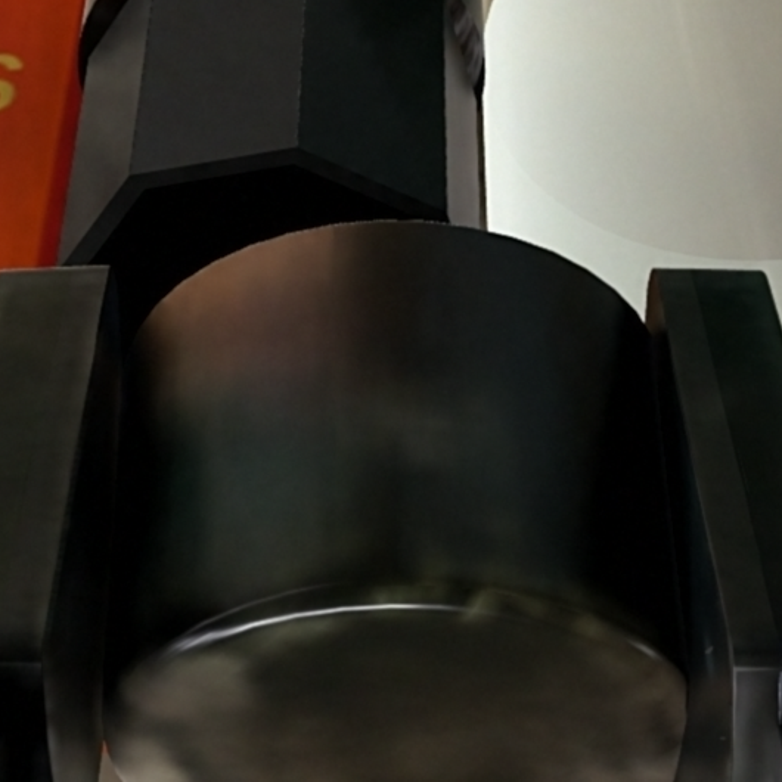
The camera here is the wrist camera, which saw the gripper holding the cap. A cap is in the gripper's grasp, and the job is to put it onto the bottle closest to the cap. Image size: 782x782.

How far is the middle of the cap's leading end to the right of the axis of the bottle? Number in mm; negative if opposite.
8
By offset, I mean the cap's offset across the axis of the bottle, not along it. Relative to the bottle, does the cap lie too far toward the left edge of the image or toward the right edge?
It lies too far toward the right edge.
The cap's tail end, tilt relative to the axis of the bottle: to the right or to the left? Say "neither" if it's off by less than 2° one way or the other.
neither
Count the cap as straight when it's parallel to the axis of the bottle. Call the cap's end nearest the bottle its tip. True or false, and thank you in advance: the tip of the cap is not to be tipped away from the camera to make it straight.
False
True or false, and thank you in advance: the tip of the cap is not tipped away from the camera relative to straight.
True
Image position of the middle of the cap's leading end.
[390, 389]
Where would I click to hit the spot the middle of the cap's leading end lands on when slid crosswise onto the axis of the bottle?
[263, 392]
